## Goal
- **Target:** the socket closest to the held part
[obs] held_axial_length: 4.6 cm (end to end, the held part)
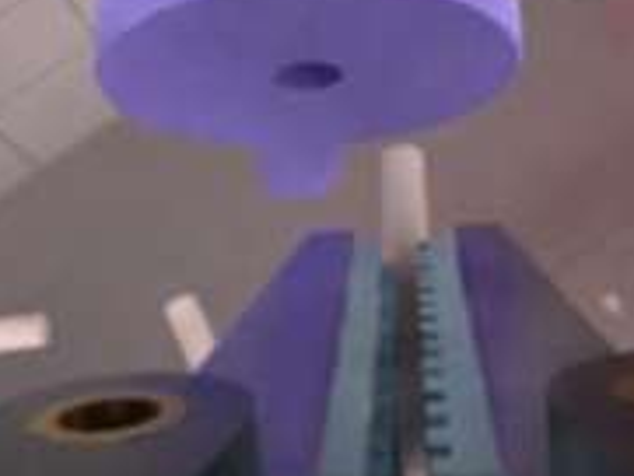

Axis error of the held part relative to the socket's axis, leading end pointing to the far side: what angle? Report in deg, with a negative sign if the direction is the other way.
+1
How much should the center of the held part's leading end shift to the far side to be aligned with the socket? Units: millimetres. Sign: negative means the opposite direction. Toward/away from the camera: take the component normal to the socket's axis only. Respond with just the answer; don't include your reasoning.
-2.8
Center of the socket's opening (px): (308, 76)
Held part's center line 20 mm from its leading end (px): (410, 345)
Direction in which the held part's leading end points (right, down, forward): [-0.05, -0.99, 0.16]
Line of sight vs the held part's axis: 69°
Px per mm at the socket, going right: 10.1
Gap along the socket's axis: 7.3 mm
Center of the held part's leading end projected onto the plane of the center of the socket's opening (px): (397, 82)
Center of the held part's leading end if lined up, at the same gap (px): (310, 144)
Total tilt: 1°
